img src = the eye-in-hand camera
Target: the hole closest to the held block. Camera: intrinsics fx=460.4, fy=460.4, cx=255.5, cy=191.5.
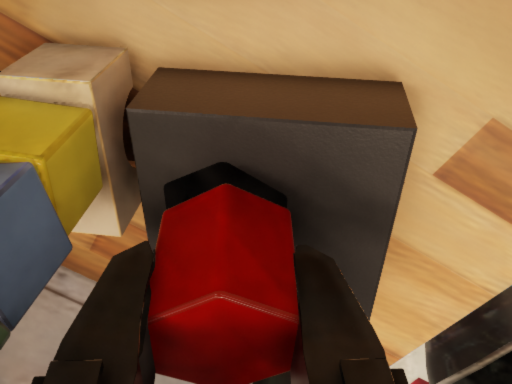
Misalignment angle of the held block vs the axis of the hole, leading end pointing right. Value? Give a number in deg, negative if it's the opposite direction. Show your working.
Leading end at (227, 235)
30 mm back along its center line: (227, 316)
If it were straight, that would be at (208, 311)
The difference has a component of 20.4 px right
At about 3.85 px/mm, that's 20.4 / 3.85 = 5.3 mm
Its tail end leans asin(5.3 / 30) = 10° that way, so its leading end points left
So: -10
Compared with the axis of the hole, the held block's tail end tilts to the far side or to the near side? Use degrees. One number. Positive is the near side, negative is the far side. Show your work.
Leading end at (227, 235)
30 mm back along its center line: (227, 316)
If it were straight, that would be at (208, 311)
The difference has a component of 1.5 px to the far side
At about 2.45 px/mm, that's 1.5 / 2.45 = 0.6 mm
Its tail end leans asin(0.6 / 30) = 1° that way, so its leading end points to the near side
So: -1
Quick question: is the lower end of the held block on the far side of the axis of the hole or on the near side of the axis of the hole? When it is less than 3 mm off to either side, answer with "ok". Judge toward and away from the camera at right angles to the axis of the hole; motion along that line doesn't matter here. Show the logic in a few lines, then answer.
Leading end at (227, 235), hole at (225, 218)
Gap along the axis ≈ 9.0 mm
Pushed straight in, it lands at (232, 217)
Its miss has a component of 2.8 px to the near side
Scale that way ≈ 2.33 px/mm
Offset = 2.8 / 2.33 = 1.2 mm
So: ok
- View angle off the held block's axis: 45°
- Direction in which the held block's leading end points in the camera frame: [-0.05, -0.64, 0.77]
